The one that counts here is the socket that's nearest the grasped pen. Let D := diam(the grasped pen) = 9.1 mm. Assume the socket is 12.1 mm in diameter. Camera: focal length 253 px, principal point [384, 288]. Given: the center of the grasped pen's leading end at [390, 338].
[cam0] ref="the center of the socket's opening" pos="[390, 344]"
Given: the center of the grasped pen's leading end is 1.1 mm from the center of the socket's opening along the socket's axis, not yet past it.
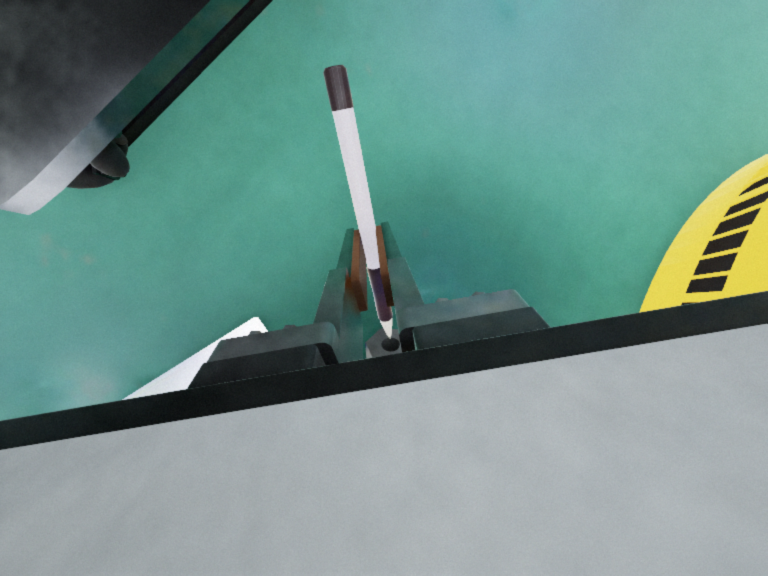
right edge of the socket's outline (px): [399, 344]
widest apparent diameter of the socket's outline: 19 px
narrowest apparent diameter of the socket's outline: 14 px
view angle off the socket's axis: 43°
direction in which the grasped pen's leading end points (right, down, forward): [0.15, 0.79, 0.59]
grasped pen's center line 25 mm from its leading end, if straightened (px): [390, 309]
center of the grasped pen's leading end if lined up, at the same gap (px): [390, 343]
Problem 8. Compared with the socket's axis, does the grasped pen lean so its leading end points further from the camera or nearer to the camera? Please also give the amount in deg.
2° further
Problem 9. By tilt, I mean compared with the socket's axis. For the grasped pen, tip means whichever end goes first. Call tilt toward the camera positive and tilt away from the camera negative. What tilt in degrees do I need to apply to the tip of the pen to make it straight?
+2°
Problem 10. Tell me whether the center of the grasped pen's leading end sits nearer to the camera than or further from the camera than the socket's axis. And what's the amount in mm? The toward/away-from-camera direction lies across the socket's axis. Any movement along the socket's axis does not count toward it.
4 mm further
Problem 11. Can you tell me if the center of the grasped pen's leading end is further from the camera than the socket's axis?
yes
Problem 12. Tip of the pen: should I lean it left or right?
Left.
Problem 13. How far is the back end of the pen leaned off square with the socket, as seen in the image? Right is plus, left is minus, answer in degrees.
-8°
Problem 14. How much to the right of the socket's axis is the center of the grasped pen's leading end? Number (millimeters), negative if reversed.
0
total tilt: 8°
